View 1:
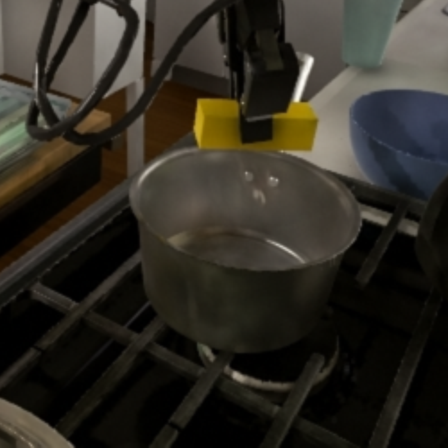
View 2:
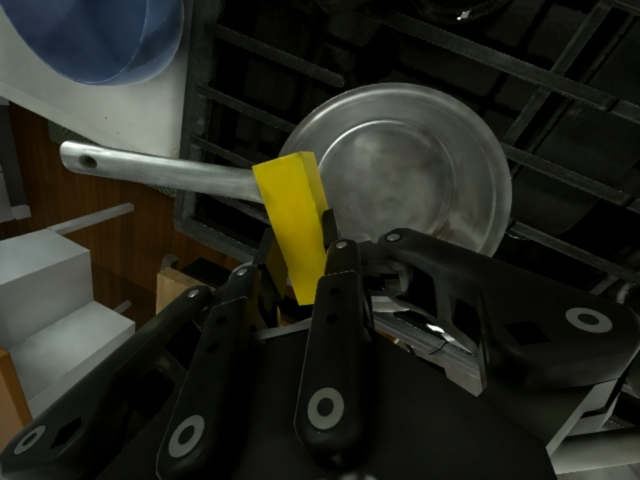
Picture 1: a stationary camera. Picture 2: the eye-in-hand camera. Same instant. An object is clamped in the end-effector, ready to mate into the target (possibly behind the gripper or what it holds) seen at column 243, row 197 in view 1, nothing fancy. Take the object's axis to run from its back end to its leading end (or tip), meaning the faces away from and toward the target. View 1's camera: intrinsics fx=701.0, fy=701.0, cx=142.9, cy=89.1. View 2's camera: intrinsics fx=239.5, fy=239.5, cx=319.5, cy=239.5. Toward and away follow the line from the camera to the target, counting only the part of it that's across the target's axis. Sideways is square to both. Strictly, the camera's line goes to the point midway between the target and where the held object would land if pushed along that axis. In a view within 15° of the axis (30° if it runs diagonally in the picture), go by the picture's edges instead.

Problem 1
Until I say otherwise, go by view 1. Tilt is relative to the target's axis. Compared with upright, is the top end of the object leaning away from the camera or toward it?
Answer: toward

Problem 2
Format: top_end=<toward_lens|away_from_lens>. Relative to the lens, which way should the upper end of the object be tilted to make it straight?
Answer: top_end=away_from_lens

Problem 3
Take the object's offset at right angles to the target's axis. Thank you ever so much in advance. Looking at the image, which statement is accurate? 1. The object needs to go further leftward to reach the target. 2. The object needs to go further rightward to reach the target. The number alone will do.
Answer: 1

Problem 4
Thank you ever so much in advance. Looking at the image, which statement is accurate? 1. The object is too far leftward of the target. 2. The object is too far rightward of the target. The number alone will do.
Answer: 2

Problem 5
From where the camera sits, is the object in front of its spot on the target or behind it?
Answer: behind

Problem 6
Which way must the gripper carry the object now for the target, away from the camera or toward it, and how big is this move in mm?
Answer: Toward the camera, 37 mm.

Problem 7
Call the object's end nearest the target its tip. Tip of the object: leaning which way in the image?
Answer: Left

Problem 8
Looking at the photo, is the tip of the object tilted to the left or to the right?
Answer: To the left.
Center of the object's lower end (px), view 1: [251, 140]
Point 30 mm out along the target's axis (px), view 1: [247, 158]
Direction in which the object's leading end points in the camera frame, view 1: [-0.08, 0.89, 0.44]
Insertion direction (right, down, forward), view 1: [-0.04, 0.91, 0.41]
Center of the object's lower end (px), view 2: [311, 223]
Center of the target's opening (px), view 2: [374, 218]
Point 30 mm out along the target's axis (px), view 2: [372, 234]
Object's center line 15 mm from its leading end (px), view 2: [305, 231]
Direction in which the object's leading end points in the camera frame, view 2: [0.21, -0.34, 0.92]
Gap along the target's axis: 2.5 cm
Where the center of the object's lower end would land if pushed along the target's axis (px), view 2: [321, 212]
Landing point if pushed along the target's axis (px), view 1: [248, 170]
